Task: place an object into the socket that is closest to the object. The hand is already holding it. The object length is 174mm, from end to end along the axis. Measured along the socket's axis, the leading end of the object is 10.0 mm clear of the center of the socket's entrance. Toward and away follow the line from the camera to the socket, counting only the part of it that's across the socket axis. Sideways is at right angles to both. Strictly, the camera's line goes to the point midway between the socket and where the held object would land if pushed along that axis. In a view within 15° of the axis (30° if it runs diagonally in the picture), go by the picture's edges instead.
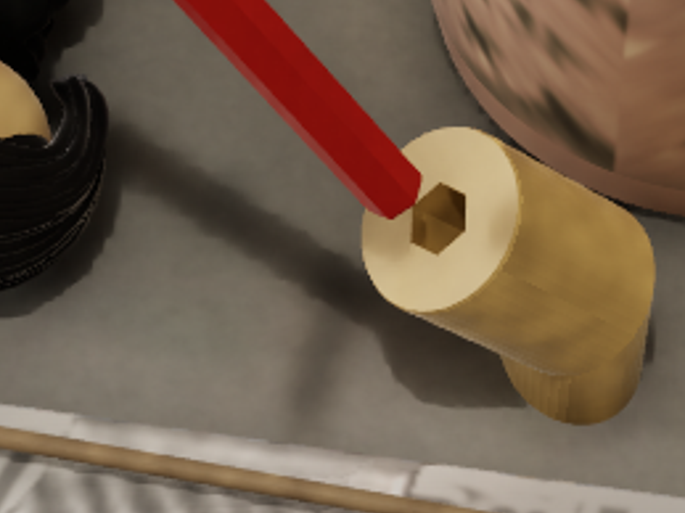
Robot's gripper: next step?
Swing the object's back end 17.1° toward the bottom of the picture and 11.4° toward the viewer, pivoting on its leading end. Shift the object 2 mm away from the viewer. Then guide it straight in.
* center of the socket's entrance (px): x=438, y=218
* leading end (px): x=398, y=197
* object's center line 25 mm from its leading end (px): x=270, y=56
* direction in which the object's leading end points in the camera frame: [0.49, 0.53, 0.70]
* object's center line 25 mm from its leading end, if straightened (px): x=260, y=127
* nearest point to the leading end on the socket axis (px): x=387, y=193
